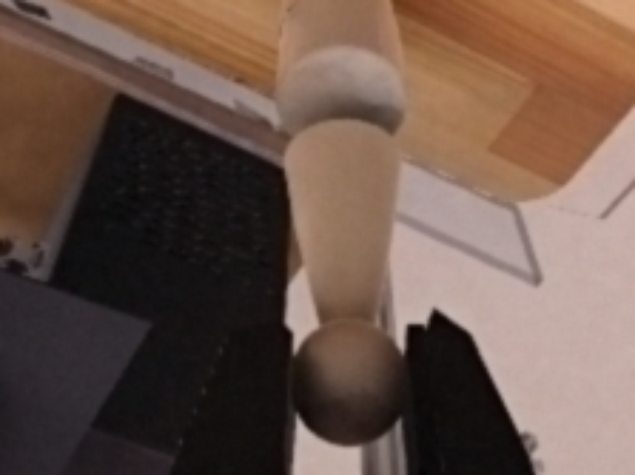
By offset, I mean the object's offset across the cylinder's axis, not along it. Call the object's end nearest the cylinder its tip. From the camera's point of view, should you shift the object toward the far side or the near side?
The near side
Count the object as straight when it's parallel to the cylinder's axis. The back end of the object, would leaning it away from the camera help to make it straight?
No
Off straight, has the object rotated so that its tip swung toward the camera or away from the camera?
Toward the camera
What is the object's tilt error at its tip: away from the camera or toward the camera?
The tip is off by 10° toward the camera.
